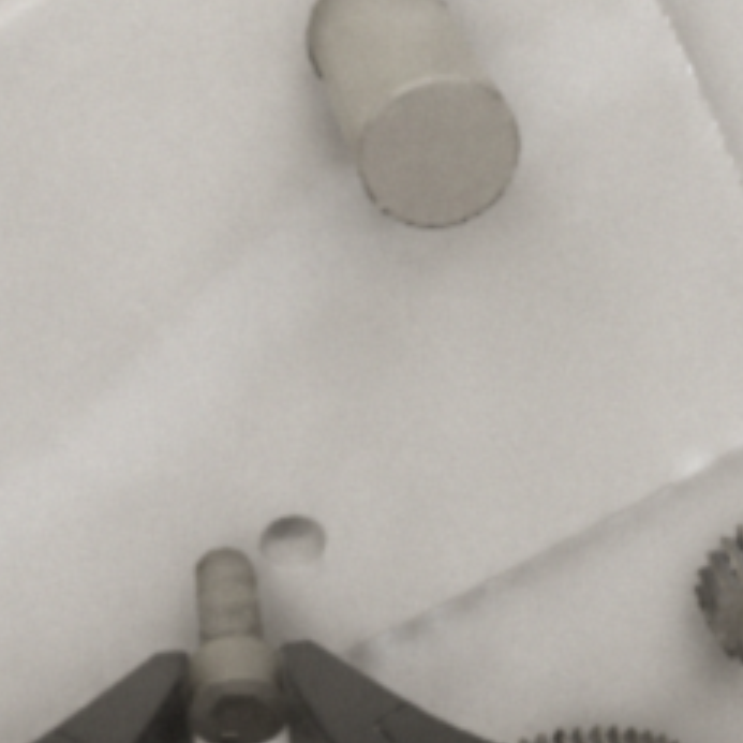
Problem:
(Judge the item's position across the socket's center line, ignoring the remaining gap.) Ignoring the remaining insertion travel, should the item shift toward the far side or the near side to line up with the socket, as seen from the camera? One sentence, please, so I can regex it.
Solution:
It should shift toward the near side.
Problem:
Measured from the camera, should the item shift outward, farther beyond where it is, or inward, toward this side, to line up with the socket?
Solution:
Inward
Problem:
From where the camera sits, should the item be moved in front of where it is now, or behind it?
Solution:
in front
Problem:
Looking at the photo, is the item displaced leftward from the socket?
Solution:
Yes
